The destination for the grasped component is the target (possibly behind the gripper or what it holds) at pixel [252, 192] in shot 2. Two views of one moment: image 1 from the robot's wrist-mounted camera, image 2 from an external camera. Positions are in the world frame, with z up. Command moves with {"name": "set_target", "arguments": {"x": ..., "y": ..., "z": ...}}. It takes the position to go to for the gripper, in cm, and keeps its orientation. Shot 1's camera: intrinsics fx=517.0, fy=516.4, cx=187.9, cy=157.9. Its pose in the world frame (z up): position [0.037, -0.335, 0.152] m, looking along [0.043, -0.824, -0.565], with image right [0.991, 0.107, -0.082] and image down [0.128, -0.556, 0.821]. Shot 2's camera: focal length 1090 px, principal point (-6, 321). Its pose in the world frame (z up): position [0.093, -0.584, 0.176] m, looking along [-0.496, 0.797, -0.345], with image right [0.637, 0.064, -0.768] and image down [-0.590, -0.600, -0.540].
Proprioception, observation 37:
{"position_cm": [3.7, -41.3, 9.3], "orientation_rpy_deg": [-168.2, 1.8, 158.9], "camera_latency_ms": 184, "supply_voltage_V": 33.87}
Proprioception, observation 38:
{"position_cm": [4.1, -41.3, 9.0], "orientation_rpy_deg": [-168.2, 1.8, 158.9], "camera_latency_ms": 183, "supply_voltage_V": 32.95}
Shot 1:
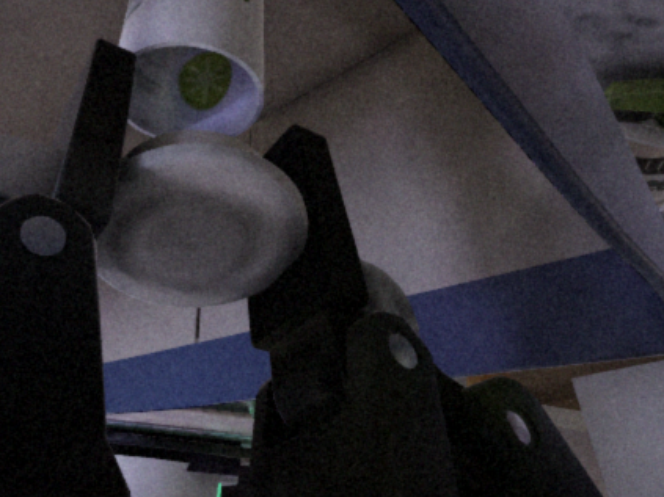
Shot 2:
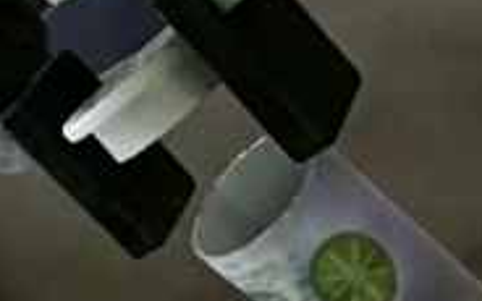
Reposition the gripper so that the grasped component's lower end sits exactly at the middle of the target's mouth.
{"name": "set_target", "arguments": {"x": 3.8, "y": -41.4, "z": 6.9}}
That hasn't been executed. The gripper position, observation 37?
[3.7, -41.3, 9.3]
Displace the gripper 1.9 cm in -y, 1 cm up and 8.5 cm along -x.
{"name": "set_target", "arguments": {"x": -4.4, "y": -43.2, "z": 10.0}}
